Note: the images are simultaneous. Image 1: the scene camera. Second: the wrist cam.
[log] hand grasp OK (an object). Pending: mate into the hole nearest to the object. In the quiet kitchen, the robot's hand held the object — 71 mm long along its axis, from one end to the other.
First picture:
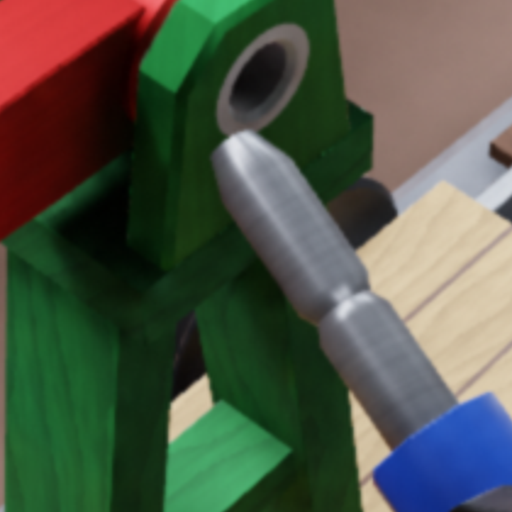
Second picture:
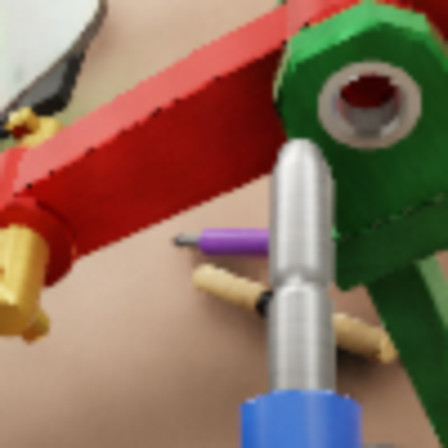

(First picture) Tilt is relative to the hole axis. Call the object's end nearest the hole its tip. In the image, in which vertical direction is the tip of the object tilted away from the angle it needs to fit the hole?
Up

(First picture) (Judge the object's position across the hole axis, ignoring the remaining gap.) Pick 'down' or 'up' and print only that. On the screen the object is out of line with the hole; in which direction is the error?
down

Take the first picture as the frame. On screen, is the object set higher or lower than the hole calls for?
lower

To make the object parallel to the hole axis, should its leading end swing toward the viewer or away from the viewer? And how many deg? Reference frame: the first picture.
away, 10 degrees

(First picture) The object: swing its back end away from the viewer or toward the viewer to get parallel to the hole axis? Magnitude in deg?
toward, 10 degrees

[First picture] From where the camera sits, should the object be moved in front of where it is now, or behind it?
behind

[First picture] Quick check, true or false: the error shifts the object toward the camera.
True
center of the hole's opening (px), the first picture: (262, 80)
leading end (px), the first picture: (232, 145)
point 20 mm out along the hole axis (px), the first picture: (428, 187)
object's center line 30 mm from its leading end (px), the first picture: (421, 421)
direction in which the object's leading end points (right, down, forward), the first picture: [-0.59, -0.78, 0.21]
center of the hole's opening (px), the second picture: (369, 105)
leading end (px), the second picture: (301, 150)
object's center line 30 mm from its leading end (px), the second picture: (301, 397)
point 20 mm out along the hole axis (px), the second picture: (380, 210)
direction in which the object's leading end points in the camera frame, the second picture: [-0.01, -0.89, 0.46]
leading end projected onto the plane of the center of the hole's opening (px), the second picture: (300, 128)
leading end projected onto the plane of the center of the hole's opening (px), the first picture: (194, 120)
